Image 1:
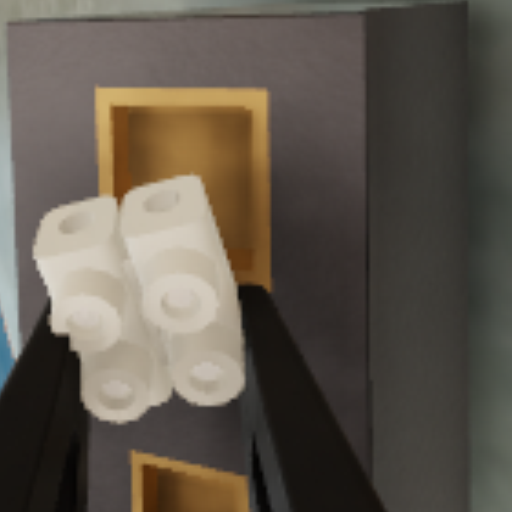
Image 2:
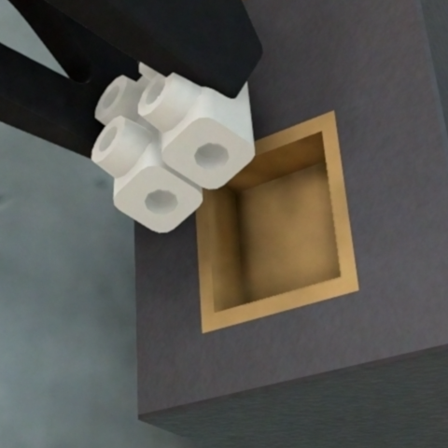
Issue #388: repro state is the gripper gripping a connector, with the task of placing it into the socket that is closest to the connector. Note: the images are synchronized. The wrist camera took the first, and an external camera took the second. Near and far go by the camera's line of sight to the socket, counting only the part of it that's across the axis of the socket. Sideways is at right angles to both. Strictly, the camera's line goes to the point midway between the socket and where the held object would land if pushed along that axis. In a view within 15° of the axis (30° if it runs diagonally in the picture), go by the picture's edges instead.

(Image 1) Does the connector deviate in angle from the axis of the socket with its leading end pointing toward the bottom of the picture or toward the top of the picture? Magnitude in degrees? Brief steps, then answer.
Leading end at (148, 267)
10 mm back along its center line: (147, 322)
If it were straight, that would be at (124, 300)
The difference has a component of 20.1 px toward the bottom of the picture
At about 8.24 px/mm, that's 20.1 / 8.24 = 2.4 mm
Its back end leans asin(2.4 / 10) = 14° that way, so its leading end points toward the top of the picture
Answer: 14 deg up
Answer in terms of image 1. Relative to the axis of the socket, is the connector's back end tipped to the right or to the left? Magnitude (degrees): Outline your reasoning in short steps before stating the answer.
Leading end at (148, 267)
10 mm back along its center line: (147, 322)
If it were straight, that would be at (124, 300)
The difference has a component of 21.7 px to the right
At about 8.29 px/mm, that's 21.7 / 8.29 = 2.6 mm
Its back end leans asin(2.6 / 10) = 15° that way, so its leading end points to the left
Answer: 15 deg right
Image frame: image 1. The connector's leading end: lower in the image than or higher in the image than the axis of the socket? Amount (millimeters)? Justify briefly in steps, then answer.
Leading end at (148, 267), socket at (180, 185)
Gap along the axis ≈ 16.2 mm
Pushed straight in, it lands at (177, 226)
Its miss has a component of 40.8 px toward the bottom of the picture
Scale that way ≈ 6.32 px/mm
Offset = 40.8 / 6.32 = 6.5 mm
Answer: 6.5 mm lower
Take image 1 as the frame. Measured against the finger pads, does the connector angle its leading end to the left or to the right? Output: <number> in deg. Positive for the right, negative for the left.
0
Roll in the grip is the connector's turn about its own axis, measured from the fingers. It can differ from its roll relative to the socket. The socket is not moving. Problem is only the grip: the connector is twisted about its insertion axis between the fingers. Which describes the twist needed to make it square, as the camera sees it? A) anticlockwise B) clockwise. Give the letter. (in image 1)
B
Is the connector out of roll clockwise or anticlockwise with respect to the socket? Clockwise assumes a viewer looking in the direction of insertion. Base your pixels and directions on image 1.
Anticlockwise
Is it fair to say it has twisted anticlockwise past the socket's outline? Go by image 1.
Yes
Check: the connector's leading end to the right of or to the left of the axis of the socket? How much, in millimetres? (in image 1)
0.3 mm left
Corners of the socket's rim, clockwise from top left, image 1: (110, 104), (250, 108), (254, 272), (115, 256)
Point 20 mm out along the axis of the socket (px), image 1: (142, 229)
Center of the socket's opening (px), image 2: (268, 221)
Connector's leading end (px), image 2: (208, 144)
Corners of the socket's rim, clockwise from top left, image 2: (205, 174), (322, 130), (341, 276), (214, 313)
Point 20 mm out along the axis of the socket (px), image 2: (192, 173)
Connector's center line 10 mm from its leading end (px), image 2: (156, 110)
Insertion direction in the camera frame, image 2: [0.68, 0.40, 0.61]
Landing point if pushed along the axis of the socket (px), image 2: (267, 184)
